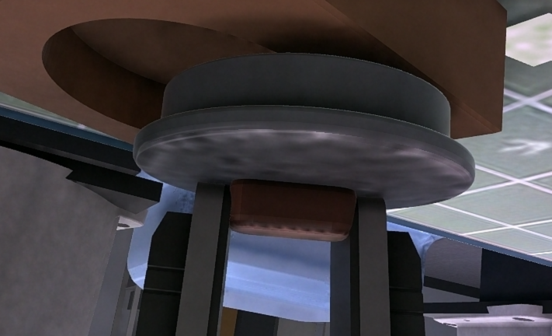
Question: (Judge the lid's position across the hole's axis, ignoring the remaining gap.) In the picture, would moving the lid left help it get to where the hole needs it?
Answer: Yes
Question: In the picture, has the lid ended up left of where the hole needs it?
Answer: No
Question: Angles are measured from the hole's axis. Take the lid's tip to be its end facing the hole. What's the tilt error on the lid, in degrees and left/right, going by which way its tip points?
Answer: 4° left
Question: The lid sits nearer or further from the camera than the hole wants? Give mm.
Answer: Nearer, 16 mm.
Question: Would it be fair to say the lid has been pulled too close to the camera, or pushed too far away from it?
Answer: pulled
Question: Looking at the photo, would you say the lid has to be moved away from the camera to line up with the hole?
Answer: Yes
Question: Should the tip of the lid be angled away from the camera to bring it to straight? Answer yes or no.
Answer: yes
